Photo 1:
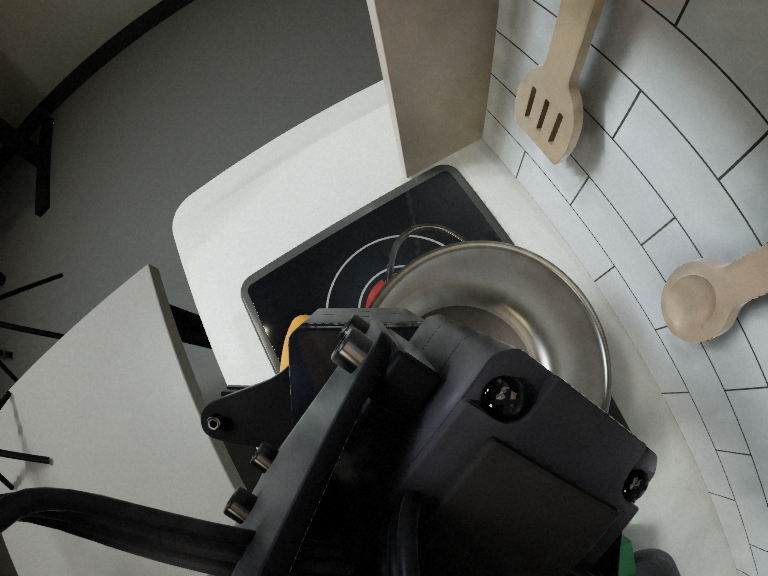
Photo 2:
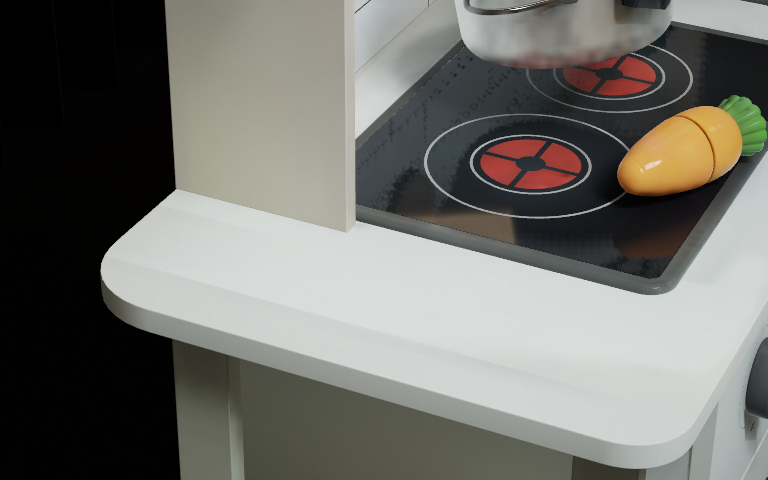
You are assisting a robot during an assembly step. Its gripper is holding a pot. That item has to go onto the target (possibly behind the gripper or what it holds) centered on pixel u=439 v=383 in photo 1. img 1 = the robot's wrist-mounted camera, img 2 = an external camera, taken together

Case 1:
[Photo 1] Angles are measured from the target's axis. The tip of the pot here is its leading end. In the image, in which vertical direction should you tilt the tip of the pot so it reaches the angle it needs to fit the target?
Up

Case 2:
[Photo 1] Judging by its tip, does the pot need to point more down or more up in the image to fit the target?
up

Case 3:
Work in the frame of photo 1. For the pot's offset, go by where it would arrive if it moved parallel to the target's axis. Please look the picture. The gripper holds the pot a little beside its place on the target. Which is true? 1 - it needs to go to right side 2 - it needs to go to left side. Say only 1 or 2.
2

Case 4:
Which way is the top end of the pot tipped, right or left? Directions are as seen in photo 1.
It's tipped right.

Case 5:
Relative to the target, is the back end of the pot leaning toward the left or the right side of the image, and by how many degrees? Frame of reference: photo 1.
Toward the right side, 12.3 degrees
